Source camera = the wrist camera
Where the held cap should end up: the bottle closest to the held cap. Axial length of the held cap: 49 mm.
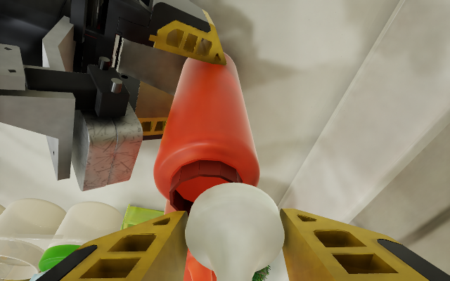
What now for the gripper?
Tilt the held cap's rear end 5° right and 18° away from the camera, pivoting on its leading end. Shift the held cap 12 mm left and 5 mm toward the camera. Then slide it straight on.
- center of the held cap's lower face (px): (234, 219)
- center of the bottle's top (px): (206, 200)
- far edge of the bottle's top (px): (209, 220)
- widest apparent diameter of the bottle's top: 75 px
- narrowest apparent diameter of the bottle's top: 46 px
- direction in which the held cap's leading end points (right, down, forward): [0.04, -0.36, 0.93]
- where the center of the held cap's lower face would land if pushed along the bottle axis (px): (233, 205)
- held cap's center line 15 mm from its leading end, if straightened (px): (237, 253)
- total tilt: 18°
